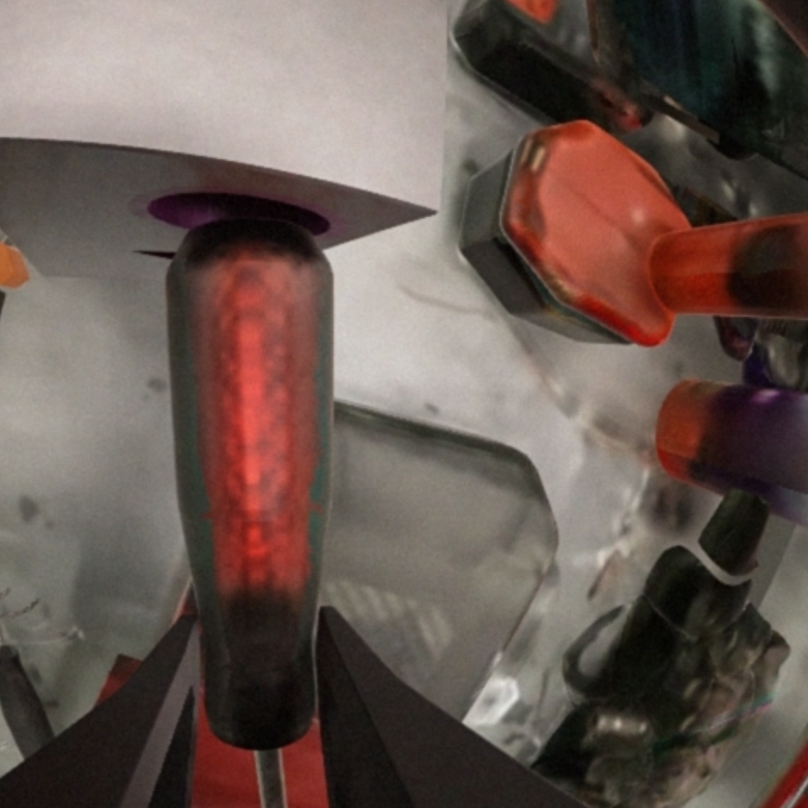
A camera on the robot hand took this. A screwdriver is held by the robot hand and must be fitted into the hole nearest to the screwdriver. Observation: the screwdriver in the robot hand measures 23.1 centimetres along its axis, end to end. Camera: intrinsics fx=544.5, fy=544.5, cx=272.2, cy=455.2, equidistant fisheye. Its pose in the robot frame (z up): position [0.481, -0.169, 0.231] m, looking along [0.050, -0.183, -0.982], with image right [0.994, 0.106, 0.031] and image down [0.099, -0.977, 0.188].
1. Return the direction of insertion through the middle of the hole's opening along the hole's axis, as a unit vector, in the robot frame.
[0.00, 1.00, 0.00]
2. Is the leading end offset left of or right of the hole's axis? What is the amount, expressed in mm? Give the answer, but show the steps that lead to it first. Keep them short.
Leading end at [246, 229], hole at [238, 218]
Gap along the axis ≈ 2.0 mm
Pushed straight in, it lands at [247, 218]
Its miss has a component of 9.0 px right
Scale that way ≈ 5.5 px/mm
Offset = 9.0 / 5.5 = 1.6 mm
Answer: right, 1.6 mm
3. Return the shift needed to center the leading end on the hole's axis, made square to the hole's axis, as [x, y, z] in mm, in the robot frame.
[-1.7, 0.0, -0.4]
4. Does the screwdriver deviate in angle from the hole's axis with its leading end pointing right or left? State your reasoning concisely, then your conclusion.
Leading end at [246, 229]
50 mm back along its center line: [262, 502]
If it were straight, that would be at [219, 497]
The difference has a component of 43.2 px right
At about 5.39 px/mm, that's 43.2 / 5.39 = 8.0 mm
Its back end leans asin(8.0 / 50) = 9° that way, so its leading end points left
Answer: left
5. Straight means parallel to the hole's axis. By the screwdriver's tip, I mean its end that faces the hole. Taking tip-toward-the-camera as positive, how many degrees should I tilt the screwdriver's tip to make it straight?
4 degrees
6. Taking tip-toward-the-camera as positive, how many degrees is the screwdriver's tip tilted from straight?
-4 degrees
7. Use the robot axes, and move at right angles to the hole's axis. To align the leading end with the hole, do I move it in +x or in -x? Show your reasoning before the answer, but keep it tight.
Move right ≈ -1.6 mm, along [1.00, 0.00, -0.05]
Move away from the camera ≈ 0.5 mm, along [-0.05, 0.00, -1.00]
x: -1.6 × 1.0 + 0.5 × -0.05 = -1.6 mm
Answer: -x
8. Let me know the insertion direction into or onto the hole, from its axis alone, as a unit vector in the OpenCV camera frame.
[0.11, -0.98, -0.18]
